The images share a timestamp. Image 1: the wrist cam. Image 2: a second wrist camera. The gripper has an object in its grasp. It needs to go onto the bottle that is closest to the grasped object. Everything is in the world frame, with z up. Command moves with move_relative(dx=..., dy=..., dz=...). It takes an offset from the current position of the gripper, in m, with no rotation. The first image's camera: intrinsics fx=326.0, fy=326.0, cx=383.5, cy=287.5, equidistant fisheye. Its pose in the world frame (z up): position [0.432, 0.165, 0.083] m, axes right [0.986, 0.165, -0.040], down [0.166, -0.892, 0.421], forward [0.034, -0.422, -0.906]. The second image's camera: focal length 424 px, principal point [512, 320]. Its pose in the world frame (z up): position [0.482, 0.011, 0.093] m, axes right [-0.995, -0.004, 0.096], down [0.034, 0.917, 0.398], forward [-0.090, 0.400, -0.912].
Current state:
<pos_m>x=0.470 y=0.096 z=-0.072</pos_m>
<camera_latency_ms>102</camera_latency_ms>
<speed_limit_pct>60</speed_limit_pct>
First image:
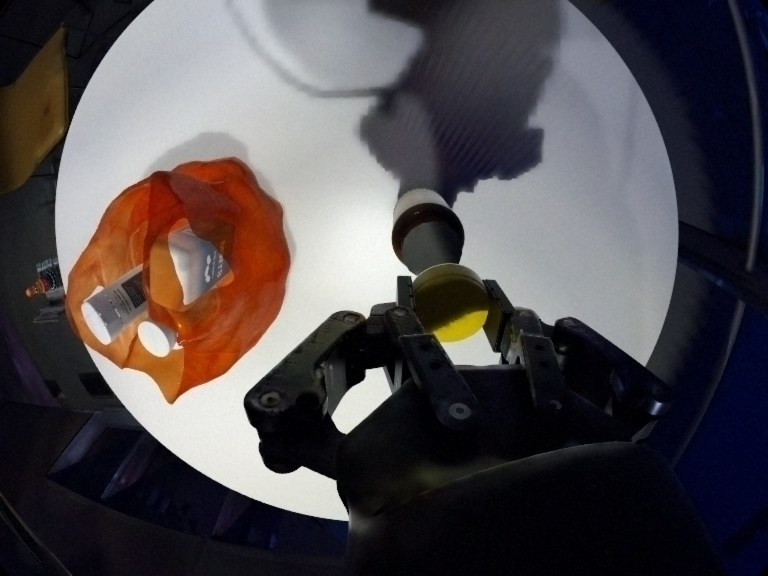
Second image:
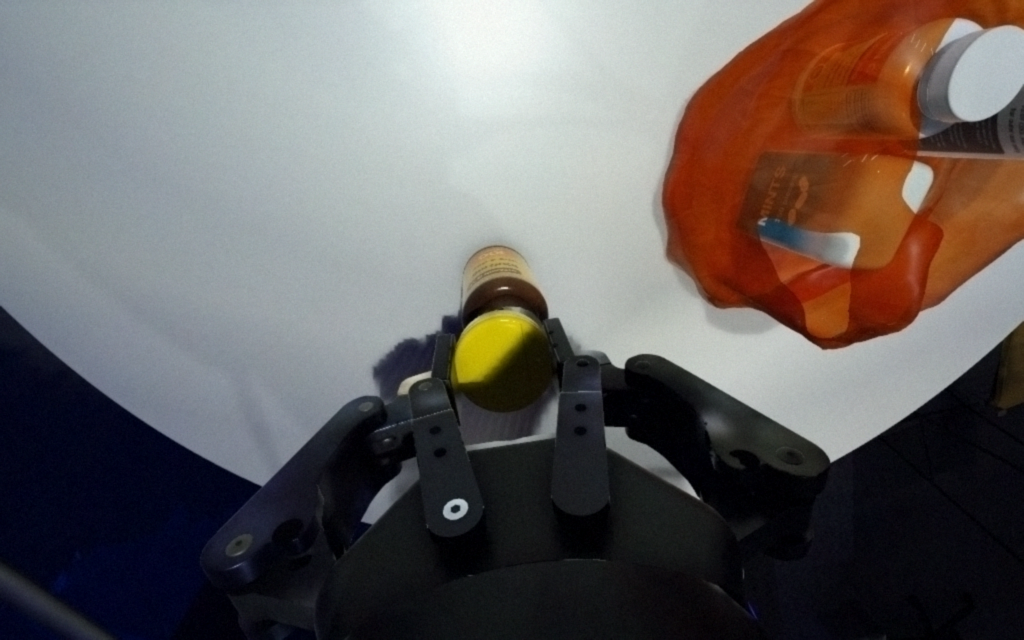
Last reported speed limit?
60%
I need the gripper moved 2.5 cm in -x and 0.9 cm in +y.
move_relative(dx=-0.025, dy=0.009, dz=0.000)
